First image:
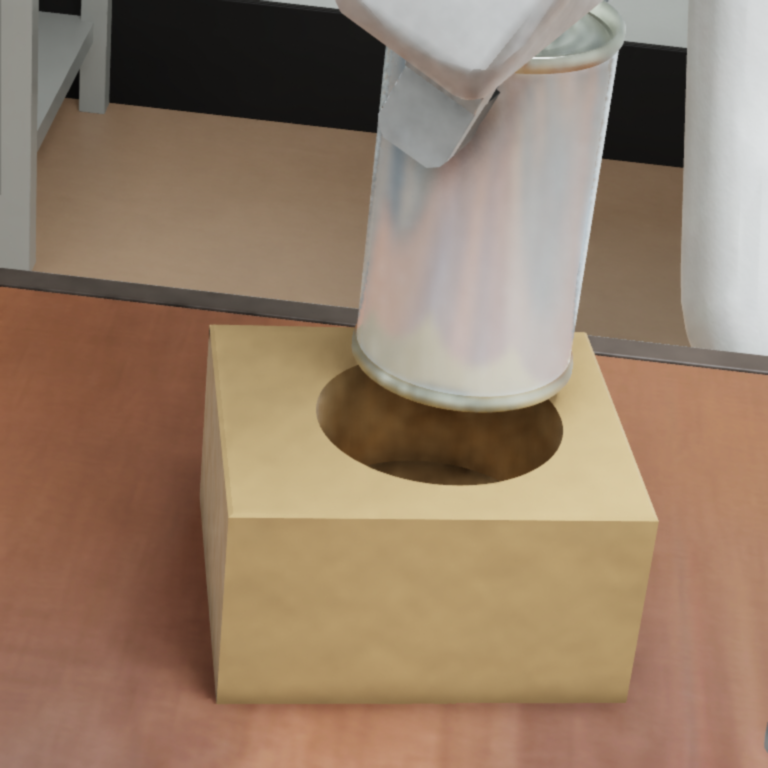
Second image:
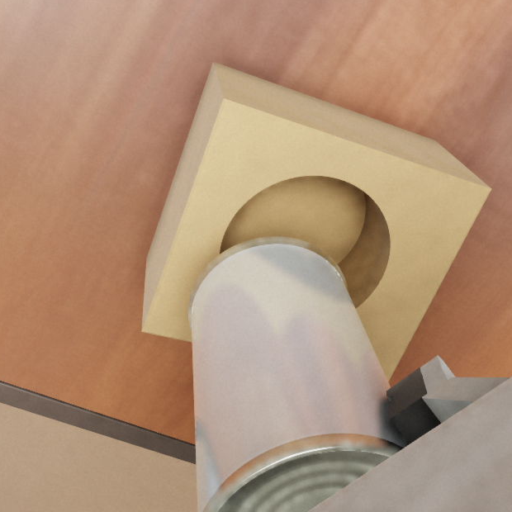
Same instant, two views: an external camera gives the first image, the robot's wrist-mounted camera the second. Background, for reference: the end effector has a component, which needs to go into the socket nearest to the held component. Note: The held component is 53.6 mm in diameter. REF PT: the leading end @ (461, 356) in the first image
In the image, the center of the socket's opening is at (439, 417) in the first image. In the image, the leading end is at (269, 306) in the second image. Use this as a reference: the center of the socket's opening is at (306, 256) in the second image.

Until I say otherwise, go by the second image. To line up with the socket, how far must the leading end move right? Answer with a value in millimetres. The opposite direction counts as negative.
16.9
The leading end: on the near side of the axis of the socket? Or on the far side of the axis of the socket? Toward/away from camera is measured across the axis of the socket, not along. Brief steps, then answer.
The second image: leading end at (269, 306), socket at (306, 256)
The first image: leading end at (461, 356), socket at (439, 417)
Let g be the gap along the axis, d the offset away from the second image's camera, and s the offset to the right in the second image
s ≈ -16.9 mm
In the second image it looks 10.9 mm out along the axis: 0.52 g + 0.85 d + 0.07 s = 10.9
In the first image it looks 15.1 mm out along the axis: 0.86 g + 0.35 d - 0.38 s = 15.1
Solving: g = 5.7 mm, d = 10.7 mm
Answer: far side
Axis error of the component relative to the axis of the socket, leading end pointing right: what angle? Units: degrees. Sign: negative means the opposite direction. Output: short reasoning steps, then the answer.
Leading end at (269, 306)
50 mm back along its center line: (294, 412)
If it were straight, that would be at (296, 411)
The difference has a component of 2.1 px left
At about 3.81 px/mm, that's 2.1 / 3.81 = 0.6 mm
Its back end leans asin(0.6 / 50) = 1° that way, so its leading end points right
Answer: 1
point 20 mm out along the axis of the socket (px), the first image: (448, 343)
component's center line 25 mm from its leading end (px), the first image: (473, 264)
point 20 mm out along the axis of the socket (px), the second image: (319, 288)
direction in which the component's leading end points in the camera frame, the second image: [-0.17, -0.43, 0.89]
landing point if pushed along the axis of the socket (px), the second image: (267, 297)
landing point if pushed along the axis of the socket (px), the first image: (459, 377)
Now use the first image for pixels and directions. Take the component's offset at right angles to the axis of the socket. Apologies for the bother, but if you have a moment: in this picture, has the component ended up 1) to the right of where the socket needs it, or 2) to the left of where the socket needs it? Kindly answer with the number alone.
1
